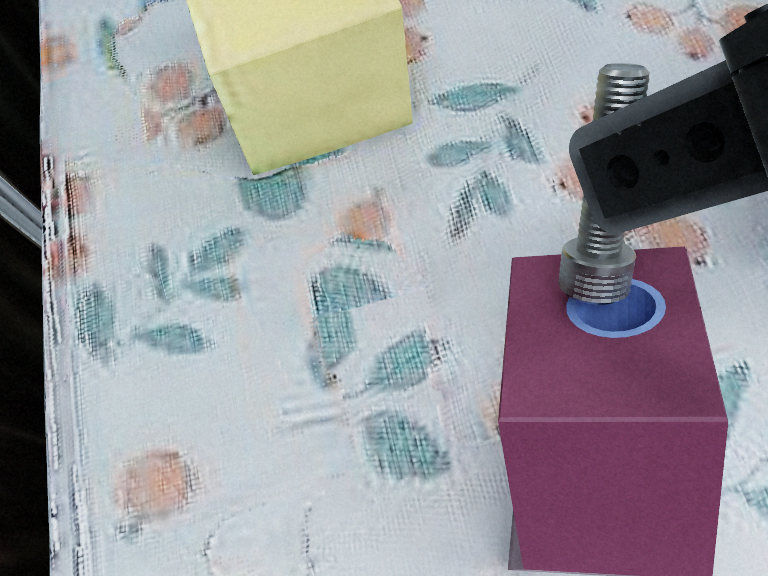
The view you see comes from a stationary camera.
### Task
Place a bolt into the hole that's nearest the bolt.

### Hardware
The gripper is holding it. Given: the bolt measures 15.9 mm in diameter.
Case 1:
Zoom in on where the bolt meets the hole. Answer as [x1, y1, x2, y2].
[340, 0, 690, 350]
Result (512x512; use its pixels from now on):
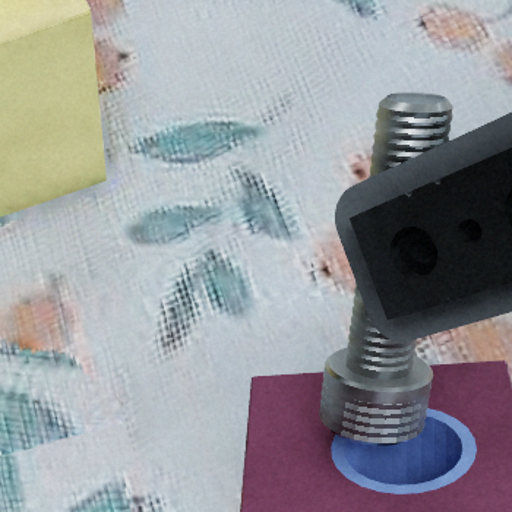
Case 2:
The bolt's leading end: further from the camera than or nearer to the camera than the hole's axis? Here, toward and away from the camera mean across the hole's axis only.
further
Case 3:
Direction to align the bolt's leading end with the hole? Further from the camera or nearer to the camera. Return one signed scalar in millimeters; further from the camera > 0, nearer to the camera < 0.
-2.0
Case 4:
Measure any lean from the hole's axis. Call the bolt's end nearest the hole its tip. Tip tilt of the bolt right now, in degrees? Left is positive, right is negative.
+9.2°
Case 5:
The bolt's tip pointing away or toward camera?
toward
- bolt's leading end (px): (370, 423)
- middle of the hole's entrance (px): (402, 447)
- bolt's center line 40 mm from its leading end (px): (406, 168)
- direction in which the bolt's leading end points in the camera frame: [0.02, 0.88, 0.48]
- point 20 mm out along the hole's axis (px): (399, 340)
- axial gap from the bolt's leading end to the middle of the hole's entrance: 3.5 mm
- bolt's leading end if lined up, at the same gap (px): (401, 430)
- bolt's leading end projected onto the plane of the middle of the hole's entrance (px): (371, 440)
